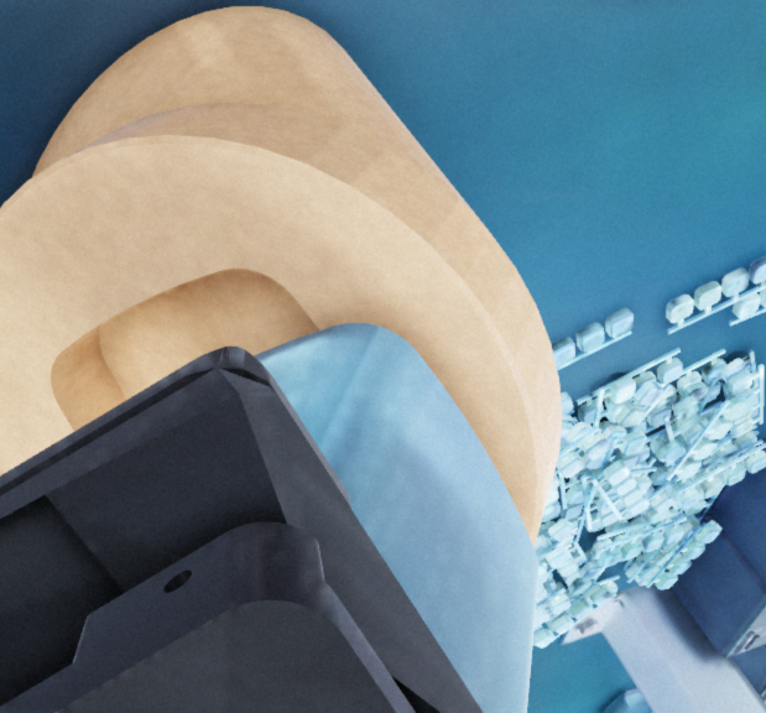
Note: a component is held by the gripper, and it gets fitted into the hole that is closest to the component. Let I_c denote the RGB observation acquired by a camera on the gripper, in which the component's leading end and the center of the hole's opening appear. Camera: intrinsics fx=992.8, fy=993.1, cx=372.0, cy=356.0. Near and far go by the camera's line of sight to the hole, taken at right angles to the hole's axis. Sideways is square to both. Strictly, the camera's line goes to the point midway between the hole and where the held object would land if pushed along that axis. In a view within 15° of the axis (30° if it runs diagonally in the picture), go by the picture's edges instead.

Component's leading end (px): (327, 512)
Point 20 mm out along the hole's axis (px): (188, 497)
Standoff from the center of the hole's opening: 17.2 mm
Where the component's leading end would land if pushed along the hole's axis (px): (354, 465)

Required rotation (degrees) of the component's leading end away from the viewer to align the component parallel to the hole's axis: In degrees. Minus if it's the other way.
-7

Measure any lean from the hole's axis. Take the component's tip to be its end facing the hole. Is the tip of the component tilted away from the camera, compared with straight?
Yes

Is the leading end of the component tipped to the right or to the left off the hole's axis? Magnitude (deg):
3° left

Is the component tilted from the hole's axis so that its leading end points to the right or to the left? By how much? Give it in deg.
3° left

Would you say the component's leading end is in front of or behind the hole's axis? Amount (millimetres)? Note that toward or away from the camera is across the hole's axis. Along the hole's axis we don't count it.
16.4 mm in front

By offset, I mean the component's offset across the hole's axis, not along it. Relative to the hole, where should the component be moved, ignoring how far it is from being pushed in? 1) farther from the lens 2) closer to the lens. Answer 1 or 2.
1
